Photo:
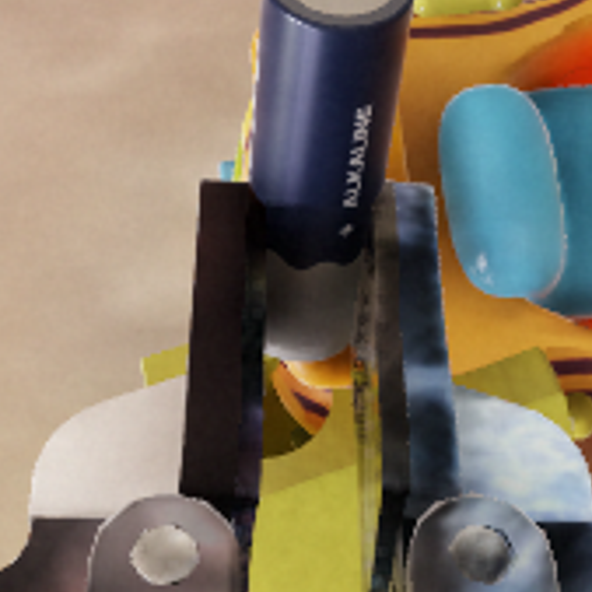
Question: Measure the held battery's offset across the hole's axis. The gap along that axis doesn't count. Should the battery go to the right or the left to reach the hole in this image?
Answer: The left
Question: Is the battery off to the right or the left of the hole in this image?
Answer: The right
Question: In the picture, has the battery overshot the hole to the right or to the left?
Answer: It has overshot to the right.
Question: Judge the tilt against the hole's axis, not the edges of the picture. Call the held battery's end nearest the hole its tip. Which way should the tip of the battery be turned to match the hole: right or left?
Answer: Right
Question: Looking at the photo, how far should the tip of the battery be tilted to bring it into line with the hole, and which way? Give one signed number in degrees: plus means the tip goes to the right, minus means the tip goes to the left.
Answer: 16°
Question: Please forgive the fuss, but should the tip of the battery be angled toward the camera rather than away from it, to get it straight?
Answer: Yes
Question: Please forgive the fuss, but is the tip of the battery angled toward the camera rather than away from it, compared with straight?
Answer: No
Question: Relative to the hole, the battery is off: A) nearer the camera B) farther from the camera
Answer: A
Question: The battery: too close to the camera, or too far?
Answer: Too close
